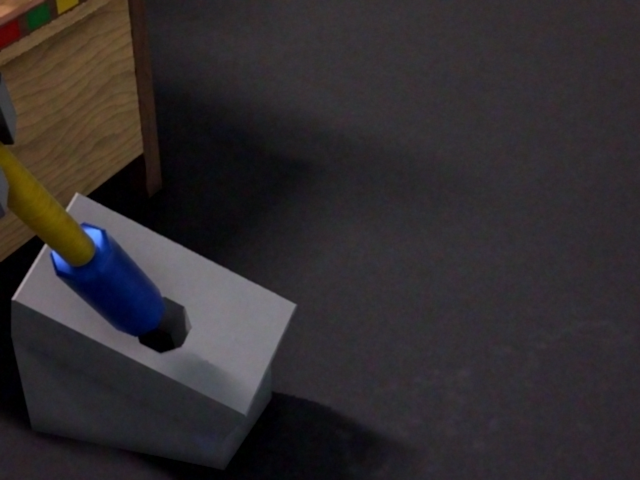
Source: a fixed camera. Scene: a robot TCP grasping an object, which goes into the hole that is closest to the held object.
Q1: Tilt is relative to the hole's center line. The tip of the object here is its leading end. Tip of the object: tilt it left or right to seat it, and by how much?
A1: Left by 24.6°
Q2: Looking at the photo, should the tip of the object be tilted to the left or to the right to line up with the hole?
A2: To the left.
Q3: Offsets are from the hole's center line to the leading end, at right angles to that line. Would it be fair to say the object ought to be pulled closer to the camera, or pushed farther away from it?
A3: pushed
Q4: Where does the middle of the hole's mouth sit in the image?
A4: [162, 324]
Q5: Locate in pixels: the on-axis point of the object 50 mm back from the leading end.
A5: [64, 236]
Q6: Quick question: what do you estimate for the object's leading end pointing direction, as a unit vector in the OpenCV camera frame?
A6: [0.18, 0.39, 0.90]
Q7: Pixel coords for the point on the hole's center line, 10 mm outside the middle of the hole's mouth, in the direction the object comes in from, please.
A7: [167, 314]
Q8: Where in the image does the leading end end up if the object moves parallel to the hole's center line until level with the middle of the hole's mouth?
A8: [133, 327]
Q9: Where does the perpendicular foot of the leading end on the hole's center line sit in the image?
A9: [170, 307]
